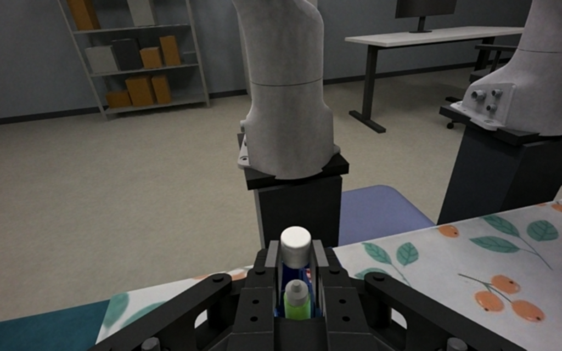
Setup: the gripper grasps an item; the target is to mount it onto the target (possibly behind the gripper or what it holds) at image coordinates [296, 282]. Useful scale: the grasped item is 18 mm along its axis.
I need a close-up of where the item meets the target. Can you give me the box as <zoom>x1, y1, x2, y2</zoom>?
<zoom>240, 210, 340, 310</zoom>
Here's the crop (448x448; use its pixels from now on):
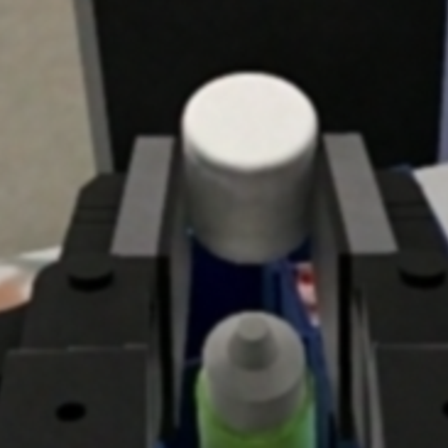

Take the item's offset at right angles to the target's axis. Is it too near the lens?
No
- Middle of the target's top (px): (252,326)

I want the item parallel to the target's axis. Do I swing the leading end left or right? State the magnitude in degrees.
Right, 2 deg
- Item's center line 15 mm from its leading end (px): (249,134)
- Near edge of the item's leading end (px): (252,264)

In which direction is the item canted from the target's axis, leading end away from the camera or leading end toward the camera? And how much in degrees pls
Away, 1 deg
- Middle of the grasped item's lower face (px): (250,212)
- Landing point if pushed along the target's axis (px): (254,305)
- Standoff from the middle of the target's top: 19.5 mm
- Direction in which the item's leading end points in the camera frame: [0.04, 0.85, 0.52]
